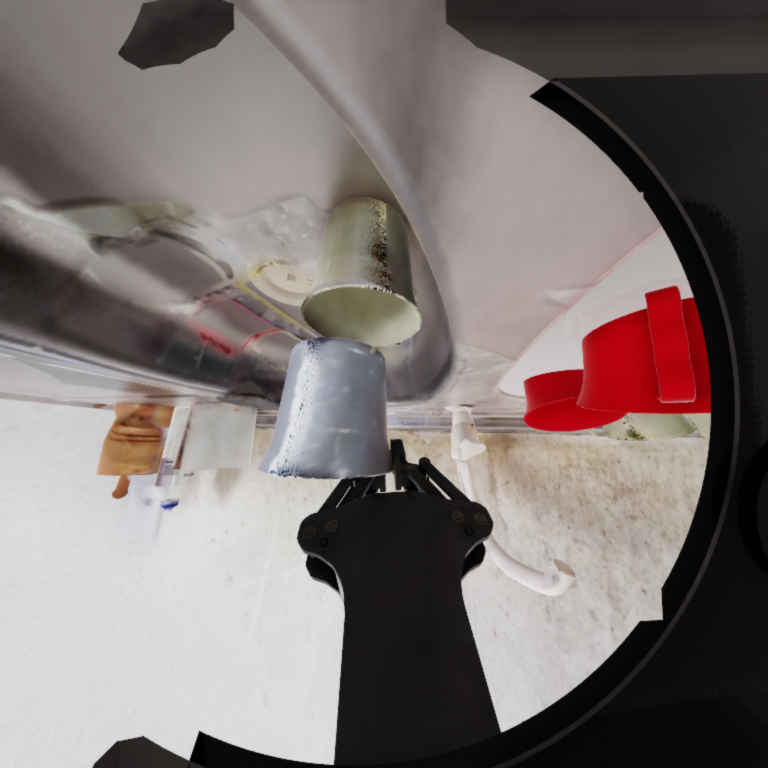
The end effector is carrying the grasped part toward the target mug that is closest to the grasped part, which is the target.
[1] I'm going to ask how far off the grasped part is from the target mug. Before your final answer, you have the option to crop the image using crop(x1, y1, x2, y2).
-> crop(120, 180, 430, 490)
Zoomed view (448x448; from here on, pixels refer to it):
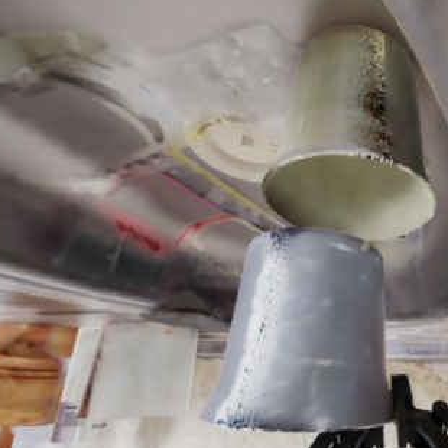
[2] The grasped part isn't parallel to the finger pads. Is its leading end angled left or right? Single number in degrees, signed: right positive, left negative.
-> +6
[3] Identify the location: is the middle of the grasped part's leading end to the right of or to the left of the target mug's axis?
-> left
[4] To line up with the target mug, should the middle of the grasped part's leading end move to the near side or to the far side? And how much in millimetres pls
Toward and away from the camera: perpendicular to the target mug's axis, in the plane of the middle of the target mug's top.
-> 11.2 mm to the near side
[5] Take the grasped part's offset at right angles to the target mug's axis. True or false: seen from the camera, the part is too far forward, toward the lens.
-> False
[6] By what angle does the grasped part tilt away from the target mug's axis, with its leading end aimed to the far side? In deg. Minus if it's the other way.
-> -2
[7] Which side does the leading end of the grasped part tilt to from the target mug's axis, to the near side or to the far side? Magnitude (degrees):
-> 2 deg to the near side
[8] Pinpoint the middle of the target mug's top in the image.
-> (350, 207)
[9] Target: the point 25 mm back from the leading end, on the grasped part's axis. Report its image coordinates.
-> (315, 293)
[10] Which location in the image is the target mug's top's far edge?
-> (345, 241)
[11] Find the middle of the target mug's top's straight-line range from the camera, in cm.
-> 18.0 cm
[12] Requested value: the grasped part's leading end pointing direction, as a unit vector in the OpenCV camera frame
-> [0.03, -0.98, 0.21]
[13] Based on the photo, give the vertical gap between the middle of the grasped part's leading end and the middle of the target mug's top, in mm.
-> 19.6
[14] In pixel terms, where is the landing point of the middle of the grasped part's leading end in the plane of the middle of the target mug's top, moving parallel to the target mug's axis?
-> (321, 214)
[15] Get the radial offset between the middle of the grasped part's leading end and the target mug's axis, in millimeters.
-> 18.7
